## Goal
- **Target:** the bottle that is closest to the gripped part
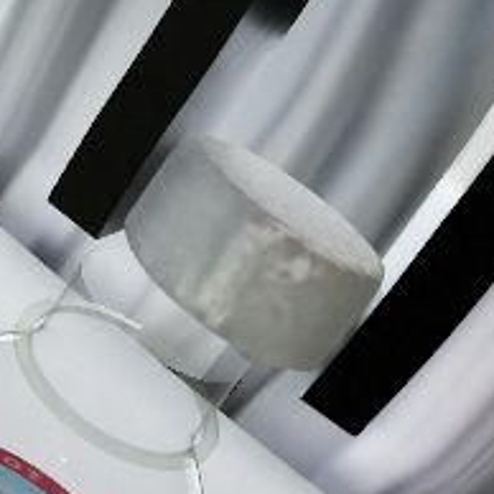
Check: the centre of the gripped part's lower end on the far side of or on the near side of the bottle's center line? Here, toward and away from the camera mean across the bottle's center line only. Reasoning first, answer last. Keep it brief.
Leading end at [231, 286], bottle at [169, 311]
Gap along the axis ≈ 6.0 mm
Pushed straight on, it lands at [201, 325]
Its miss has a component of 7.7 px to the far side
Scale that way ≈ 3.61 px/mm
Offset = 7.7 / 3.61 = 2.1 mm
Final answer: Far side

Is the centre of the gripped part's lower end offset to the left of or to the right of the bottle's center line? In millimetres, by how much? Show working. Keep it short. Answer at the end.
Leading end at [231, 286], bottle at [169, 311]
Gap along the axis ≈ 6.0 mm
Pushed straight on, it lands at [201, 325]
Its miss has a component of 34.6 px right
Scale that way ≈ 8.83 px/mm
Offset = 34.6 / 8.83 = 3.9 mm
Final answer: Right, 3.9 mm
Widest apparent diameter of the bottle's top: 200 px
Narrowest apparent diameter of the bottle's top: 84 px
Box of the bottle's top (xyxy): [82, 248, 251, 383]
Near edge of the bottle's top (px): [138, 348]
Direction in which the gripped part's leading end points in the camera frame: [-0.53, 0.79, 0.32]
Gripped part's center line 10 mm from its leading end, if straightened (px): [283, 216]
